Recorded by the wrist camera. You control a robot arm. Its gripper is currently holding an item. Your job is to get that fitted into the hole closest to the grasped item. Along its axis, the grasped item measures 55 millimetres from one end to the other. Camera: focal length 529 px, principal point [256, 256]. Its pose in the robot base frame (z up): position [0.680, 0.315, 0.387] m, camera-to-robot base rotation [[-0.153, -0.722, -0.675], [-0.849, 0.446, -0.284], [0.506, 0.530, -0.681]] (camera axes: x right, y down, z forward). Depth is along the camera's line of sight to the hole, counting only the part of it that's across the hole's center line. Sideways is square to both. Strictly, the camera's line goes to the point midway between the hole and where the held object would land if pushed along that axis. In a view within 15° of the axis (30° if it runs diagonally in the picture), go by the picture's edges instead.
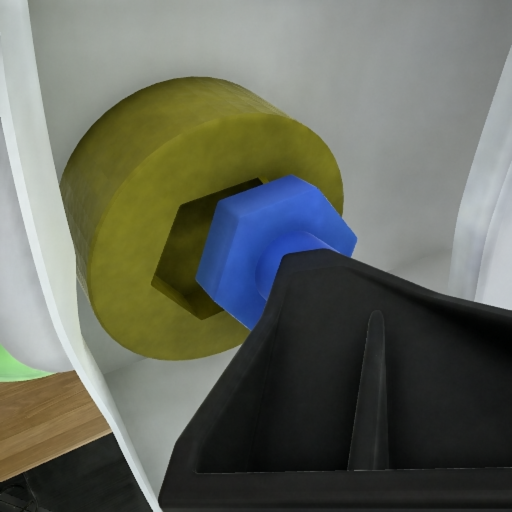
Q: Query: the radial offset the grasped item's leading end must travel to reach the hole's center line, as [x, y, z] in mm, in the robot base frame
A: [-1.9, 8.7, 0.0]

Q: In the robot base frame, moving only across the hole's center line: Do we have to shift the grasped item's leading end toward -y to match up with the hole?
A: no

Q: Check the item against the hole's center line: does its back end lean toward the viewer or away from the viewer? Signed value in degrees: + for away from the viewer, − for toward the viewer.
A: -10

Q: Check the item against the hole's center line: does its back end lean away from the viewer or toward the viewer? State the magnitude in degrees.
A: 10° toward

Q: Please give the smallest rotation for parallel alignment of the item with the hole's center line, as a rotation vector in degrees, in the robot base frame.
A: [0, -11, 0]

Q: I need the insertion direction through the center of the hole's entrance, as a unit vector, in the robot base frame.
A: [0.00, 0.00, -1.00]

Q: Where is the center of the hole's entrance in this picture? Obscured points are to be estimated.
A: [230, 252]

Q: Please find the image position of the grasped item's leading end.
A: [266, 249]

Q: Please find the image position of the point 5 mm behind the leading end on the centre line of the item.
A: [274, 255]

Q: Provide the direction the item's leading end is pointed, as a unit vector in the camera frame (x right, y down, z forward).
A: [-0.46, -0.39, 0.80]

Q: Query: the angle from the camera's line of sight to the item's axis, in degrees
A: 37

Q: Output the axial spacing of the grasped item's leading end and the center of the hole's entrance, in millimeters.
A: 8.2

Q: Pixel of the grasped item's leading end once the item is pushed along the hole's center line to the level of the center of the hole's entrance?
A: [253, 236]
